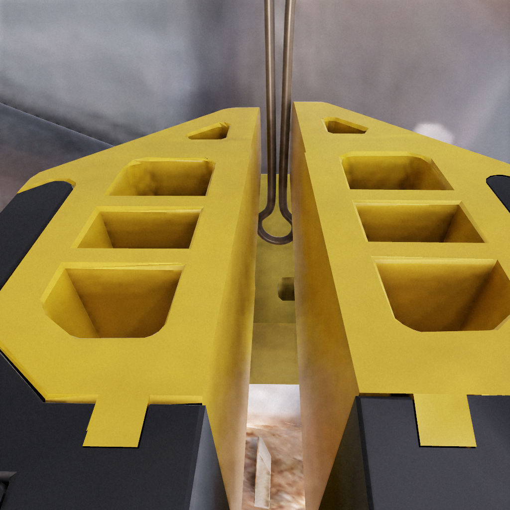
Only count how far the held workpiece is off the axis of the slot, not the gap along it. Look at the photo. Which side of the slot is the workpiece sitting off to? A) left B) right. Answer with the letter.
A
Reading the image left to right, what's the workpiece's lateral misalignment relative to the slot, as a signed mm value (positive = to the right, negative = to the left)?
-6.5 mm
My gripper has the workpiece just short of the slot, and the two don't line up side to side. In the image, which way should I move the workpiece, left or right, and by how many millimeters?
Right, 6.5 mm
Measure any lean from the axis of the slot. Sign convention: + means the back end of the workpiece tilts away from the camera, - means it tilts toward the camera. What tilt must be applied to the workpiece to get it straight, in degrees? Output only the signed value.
-18.0
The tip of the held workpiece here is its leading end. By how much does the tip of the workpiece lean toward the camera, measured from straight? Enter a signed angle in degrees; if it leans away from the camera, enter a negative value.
18.0°
